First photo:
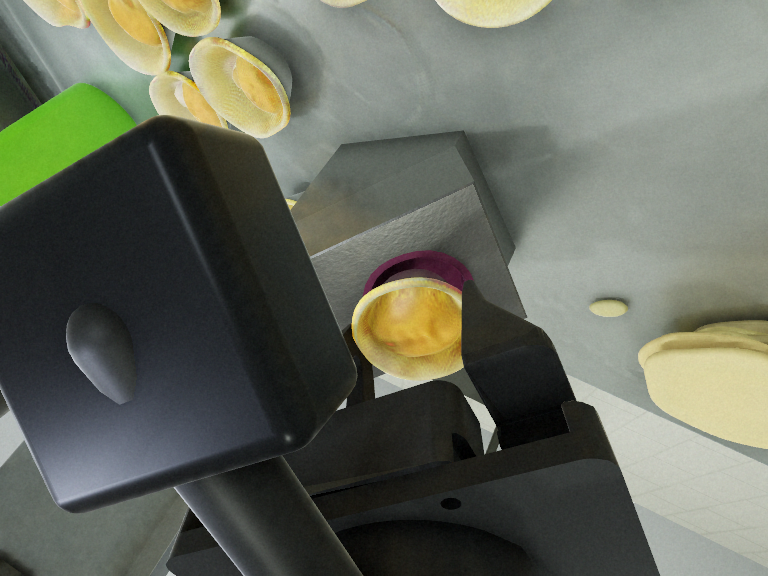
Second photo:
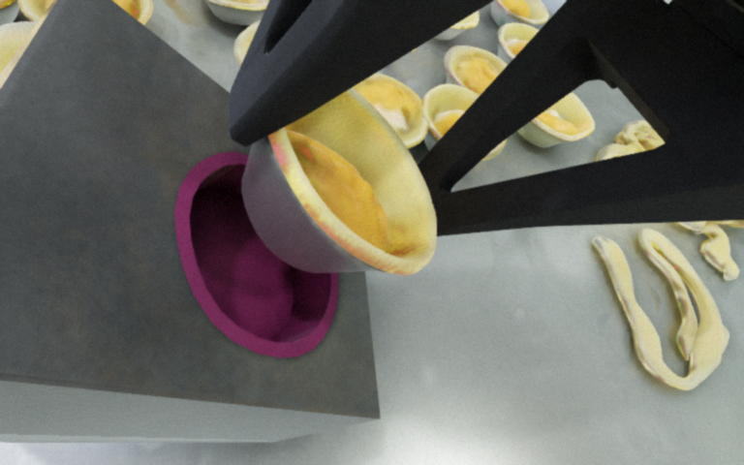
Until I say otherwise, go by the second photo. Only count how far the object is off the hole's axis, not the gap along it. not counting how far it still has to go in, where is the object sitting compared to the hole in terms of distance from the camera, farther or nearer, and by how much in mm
farther, 5 mm
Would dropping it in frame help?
Yes
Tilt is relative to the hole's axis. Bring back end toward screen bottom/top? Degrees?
Toward screen bottom, 7°
